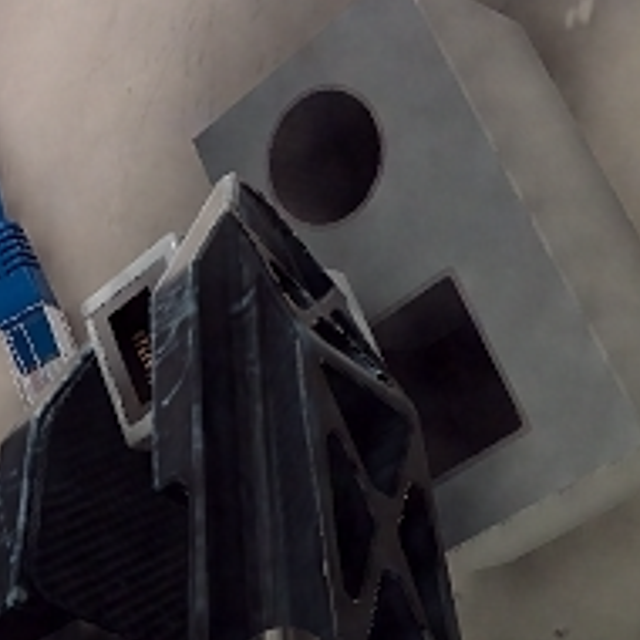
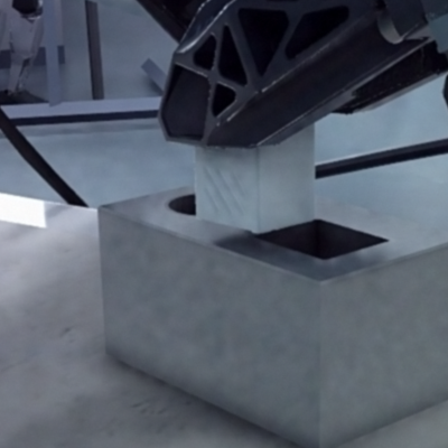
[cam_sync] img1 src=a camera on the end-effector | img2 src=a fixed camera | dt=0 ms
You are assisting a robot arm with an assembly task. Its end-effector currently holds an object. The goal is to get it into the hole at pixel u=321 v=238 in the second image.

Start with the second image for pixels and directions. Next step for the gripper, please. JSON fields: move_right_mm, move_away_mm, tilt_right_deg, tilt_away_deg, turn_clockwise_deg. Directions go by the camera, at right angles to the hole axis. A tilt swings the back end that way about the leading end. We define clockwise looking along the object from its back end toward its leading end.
{"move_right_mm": 13.6, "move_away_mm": 0.7, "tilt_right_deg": 0, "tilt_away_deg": -4, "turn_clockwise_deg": 2}
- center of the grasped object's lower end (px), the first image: (327, 364)
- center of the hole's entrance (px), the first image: (429, 384)
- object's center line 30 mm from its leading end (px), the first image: (177, 343)
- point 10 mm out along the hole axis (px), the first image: (387, 383)
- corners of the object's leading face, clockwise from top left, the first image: (258, 334), (345, 270), (402, 396), (309, 458)
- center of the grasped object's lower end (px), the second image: (255, 220)
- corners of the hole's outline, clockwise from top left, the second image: (251, 236), (317, 218), (391, 240), (324, 260)
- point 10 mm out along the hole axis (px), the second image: (321, 192)
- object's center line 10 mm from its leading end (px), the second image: (254, 172)
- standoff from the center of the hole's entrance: 4.2 mm
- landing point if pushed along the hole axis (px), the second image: (255, 239)
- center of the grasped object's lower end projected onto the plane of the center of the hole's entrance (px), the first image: (345, 364)
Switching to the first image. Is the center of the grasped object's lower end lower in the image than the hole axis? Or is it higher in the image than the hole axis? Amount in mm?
higher, 2.4 mm
